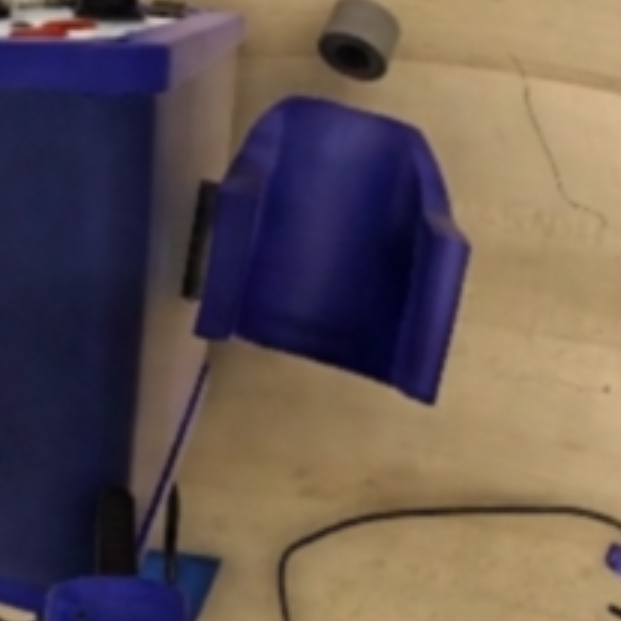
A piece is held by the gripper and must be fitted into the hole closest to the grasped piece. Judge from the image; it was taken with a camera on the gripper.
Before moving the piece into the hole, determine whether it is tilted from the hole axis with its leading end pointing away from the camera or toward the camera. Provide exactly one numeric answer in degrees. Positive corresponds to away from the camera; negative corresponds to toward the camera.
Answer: 20.3

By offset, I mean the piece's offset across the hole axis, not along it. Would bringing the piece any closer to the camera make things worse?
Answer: No

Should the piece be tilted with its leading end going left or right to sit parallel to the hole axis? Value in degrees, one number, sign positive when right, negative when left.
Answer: 23.7

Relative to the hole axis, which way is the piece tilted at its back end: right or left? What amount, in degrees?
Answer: Right, 23.7°

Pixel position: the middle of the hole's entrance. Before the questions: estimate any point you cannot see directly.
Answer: x=352, y=57

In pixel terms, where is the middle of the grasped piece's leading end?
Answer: x=117, y=490

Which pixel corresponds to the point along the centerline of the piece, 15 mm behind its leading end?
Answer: x=116, y=553

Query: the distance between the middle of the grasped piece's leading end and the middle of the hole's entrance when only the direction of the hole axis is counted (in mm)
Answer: 133 mm

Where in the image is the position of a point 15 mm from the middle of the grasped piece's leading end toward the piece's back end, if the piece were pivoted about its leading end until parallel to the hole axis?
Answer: x=88, y=549

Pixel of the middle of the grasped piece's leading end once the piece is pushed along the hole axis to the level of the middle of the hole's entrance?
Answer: x=319, y=55
